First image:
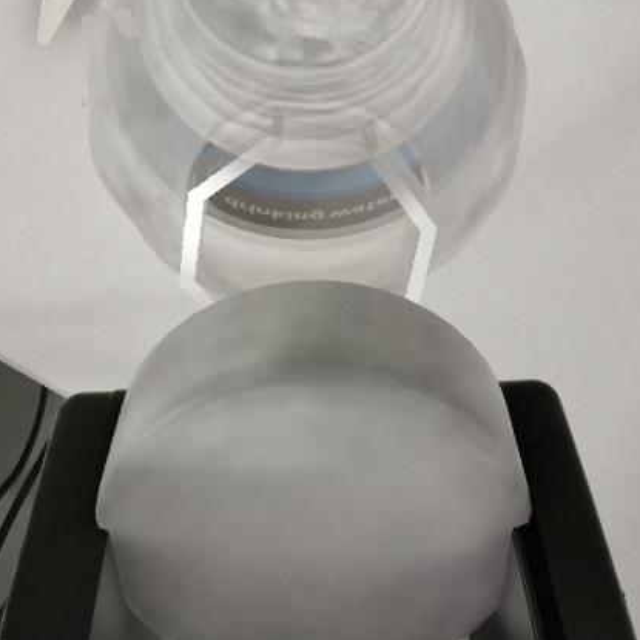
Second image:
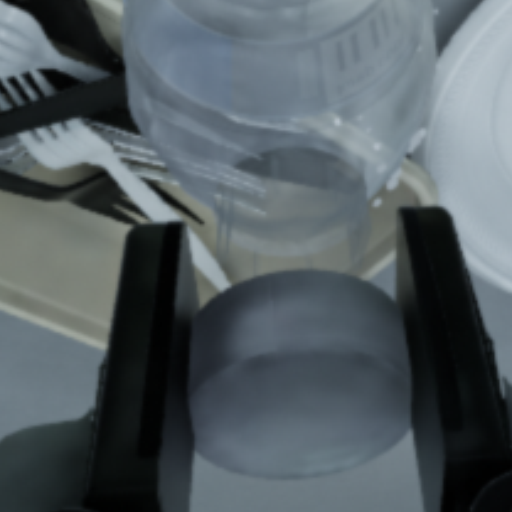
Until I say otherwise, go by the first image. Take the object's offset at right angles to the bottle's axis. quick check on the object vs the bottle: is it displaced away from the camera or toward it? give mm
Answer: away from the camera, 5 mm
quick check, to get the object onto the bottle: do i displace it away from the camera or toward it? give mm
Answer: toward the camera, 5 mm
